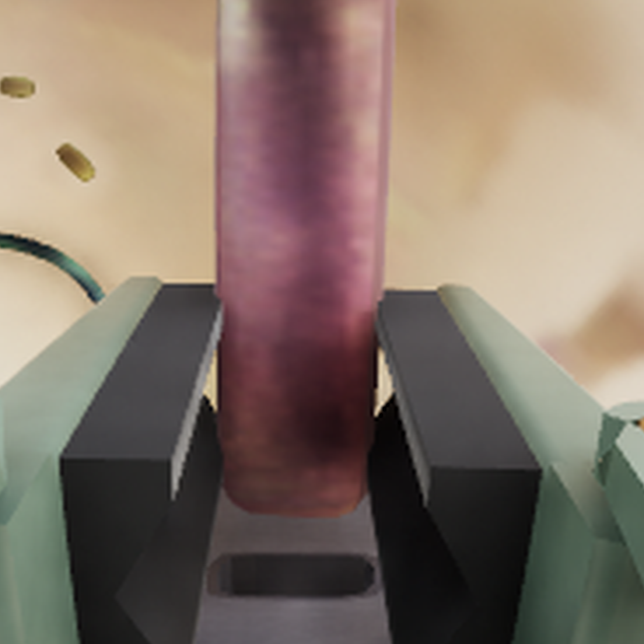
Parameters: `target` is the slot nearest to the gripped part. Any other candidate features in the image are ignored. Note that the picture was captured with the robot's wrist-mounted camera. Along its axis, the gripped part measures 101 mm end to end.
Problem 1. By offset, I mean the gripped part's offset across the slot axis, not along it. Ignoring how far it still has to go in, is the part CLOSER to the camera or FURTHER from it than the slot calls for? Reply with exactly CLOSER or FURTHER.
FURTHER

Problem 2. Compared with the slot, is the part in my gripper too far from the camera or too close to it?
It's too far from the camera.

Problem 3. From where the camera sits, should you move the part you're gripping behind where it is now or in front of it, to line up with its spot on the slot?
In front
